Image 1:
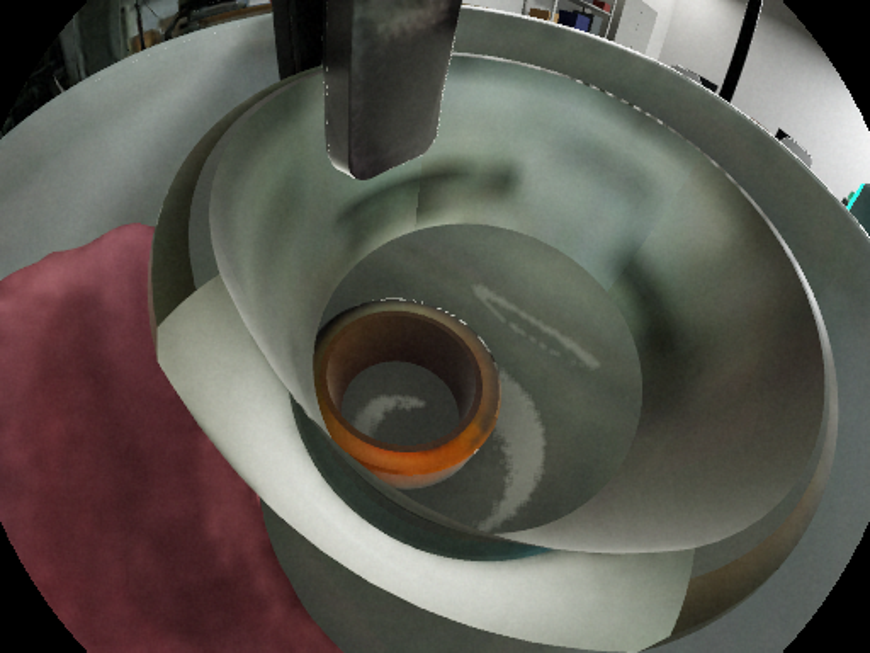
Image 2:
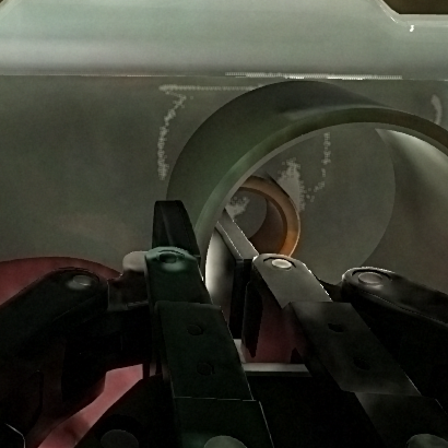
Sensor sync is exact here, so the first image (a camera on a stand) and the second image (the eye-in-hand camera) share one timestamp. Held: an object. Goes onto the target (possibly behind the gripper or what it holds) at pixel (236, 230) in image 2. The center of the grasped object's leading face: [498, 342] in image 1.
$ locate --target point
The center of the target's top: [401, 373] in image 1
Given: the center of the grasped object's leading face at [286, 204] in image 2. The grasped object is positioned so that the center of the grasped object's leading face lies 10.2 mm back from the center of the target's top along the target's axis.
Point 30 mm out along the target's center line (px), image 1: [406, 279]
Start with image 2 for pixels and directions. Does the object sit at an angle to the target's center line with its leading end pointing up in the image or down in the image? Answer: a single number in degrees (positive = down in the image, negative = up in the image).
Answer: -2
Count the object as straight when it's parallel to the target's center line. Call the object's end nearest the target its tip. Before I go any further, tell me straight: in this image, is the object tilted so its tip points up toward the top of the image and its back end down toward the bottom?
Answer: Yes
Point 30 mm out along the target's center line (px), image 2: [255, 265]
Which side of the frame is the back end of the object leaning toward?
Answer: Right
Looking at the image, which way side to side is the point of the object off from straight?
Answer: Left
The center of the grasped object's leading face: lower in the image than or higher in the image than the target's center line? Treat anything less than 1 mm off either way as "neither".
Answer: Higher
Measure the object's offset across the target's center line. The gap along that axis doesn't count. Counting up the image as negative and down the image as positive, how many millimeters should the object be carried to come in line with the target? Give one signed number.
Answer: +14.3 mm
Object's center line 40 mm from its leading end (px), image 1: [582, 179]
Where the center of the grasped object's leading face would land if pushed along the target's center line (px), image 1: [487, 365]
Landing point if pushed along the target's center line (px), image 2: [277, 195]
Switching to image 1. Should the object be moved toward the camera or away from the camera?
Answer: toward the camera
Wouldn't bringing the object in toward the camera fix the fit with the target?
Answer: Yes
